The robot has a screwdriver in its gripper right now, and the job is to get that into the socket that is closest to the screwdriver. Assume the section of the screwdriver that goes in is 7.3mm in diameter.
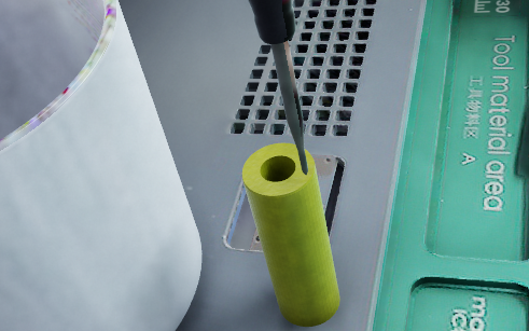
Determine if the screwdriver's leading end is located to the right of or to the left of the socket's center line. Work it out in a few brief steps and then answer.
Bottom at (306, 174), socket at (277, 168)
Gap along the axis ≈ 0.9 mm
Pushed straight in, it lands at (306, 177)
Its miss has a component of 26.2 px right
Scale that way ≈ 4.59 px/mm
Offset = 26.2 / 4.59 = 5.7 mm
So: right
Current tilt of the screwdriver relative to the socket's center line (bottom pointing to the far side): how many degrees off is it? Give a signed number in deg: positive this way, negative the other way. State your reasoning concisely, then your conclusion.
If it were straight, the screwdriver would be seen about 44° from end-on
It's seen about 51° from end-on
Its top leans 51 - 44 = 7° to the far side, so its bottom points to the near side
So: -7
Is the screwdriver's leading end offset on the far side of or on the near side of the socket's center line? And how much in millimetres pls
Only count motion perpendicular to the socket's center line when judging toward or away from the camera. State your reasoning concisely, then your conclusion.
Bottom at (306, 174), socket at (277, 168)
Gap along the axis ≈ 0.9 mm
Pushed straight in, it lands at (306, 177)
Its miss has a component of 14.7 px to the near side
Scale that way ≈ 3.27 px/mm
Offset = 14.7 / 3.27 = 4.5 mm
So: near side, 4.5 mm
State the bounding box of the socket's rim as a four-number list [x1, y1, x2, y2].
[260, 155, 295, 181]
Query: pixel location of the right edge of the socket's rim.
(295, 164)
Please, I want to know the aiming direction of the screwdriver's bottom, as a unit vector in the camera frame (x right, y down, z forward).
[0.22, 0.75, 0.62]
